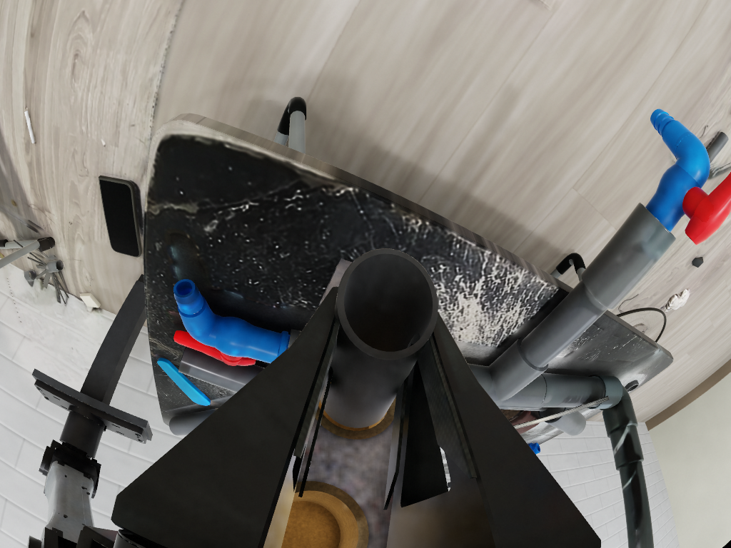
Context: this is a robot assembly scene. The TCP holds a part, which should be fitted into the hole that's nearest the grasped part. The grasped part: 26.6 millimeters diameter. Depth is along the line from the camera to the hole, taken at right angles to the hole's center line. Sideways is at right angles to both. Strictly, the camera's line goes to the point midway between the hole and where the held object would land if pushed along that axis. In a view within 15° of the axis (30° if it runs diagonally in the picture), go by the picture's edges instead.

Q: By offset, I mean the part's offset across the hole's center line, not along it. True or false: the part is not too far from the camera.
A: True

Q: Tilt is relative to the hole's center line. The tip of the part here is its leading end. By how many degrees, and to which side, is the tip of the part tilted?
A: 4° to the right

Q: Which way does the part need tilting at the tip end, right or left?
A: Left

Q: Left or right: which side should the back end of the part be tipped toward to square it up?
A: Right
